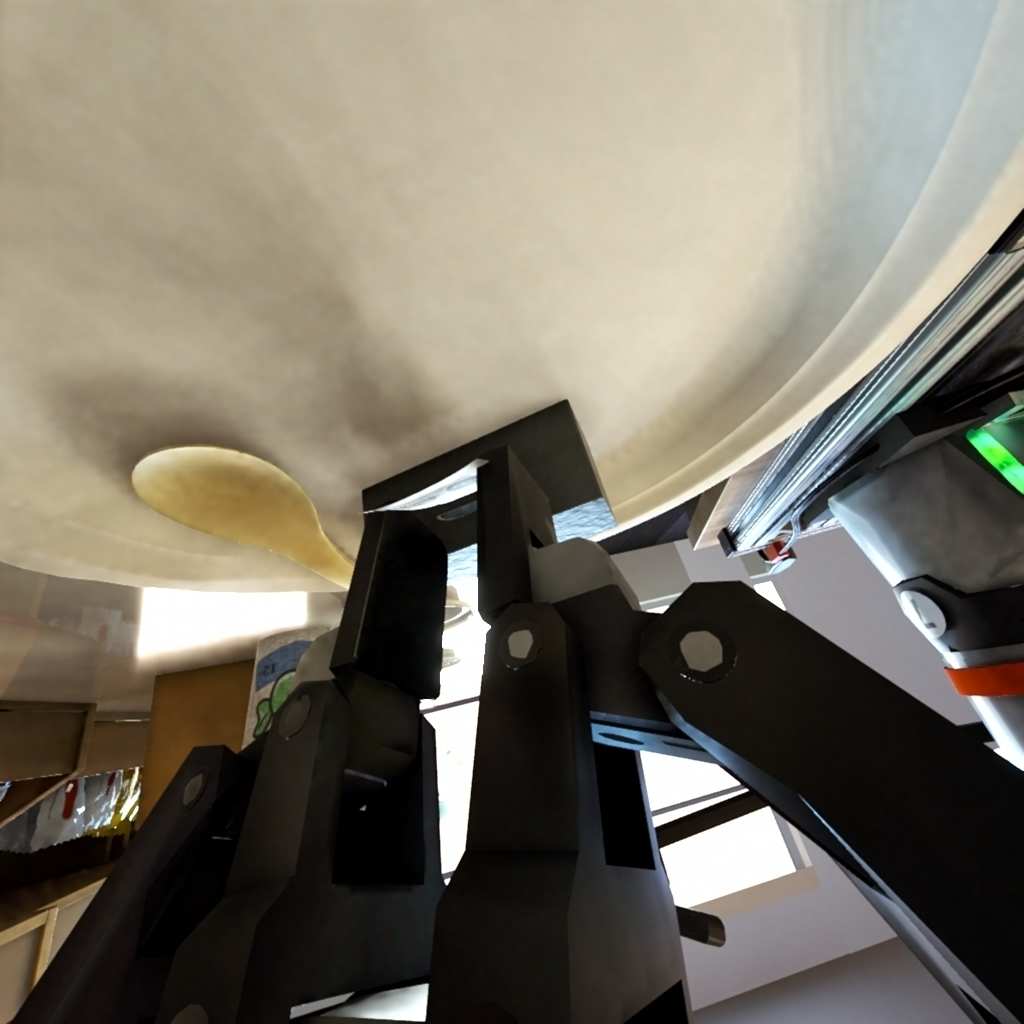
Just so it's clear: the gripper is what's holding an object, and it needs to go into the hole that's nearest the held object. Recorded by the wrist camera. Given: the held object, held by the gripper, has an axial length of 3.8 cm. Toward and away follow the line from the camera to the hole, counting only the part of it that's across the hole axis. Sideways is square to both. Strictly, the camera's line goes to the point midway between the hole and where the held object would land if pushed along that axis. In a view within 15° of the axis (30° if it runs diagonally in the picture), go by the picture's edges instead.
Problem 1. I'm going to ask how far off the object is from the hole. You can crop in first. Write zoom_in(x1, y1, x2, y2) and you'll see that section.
zoom_in(370, 310, 610, 550)
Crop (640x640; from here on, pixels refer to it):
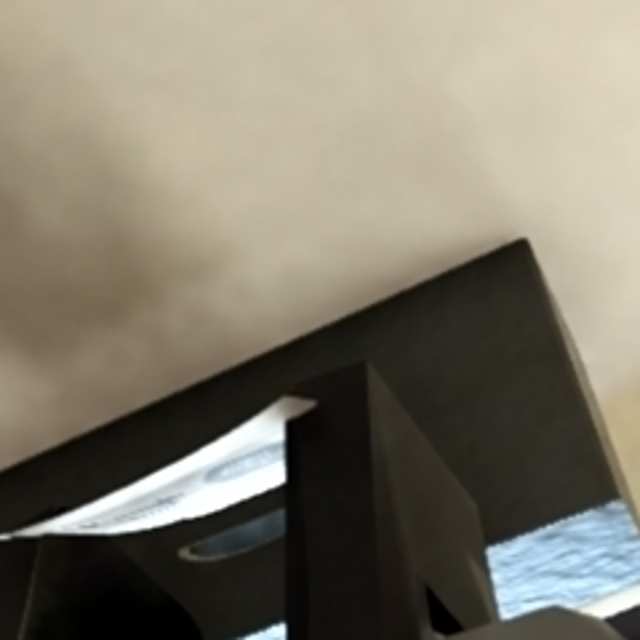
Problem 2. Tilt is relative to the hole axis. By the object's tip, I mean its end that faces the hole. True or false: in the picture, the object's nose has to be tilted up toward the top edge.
False
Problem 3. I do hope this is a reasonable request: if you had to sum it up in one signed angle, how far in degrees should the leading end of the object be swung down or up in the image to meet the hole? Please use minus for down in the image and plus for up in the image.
-13°
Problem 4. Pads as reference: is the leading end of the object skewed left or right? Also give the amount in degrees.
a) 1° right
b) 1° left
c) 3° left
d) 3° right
c
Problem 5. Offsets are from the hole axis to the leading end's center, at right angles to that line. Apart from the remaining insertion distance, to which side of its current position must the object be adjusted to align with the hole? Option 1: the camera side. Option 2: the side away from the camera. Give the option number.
2
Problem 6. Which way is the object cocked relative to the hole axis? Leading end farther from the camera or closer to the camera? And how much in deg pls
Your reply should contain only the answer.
farther, 21°
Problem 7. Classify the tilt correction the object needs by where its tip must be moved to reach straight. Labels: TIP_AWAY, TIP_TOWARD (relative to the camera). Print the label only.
TIP_TOWARD
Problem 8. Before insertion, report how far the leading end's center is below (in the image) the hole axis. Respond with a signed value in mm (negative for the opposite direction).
-3.7
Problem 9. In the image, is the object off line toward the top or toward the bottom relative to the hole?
Toward the top
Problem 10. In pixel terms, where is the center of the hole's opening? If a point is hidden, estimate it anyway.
[295, 517]
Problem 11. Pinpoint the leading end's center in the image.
[294, 472]
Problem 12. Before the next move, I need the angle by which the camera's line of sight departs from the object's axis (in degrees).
19°
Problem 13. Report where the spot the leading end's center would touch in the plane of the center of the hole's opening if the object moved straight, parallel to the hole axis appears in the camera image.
[327, 499]
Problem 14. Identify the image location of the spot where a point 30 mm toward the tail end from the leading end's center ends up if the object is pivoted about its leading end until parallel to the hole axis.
[128, 332]
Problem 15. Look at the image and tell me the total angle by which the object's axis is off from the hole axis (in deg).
25°
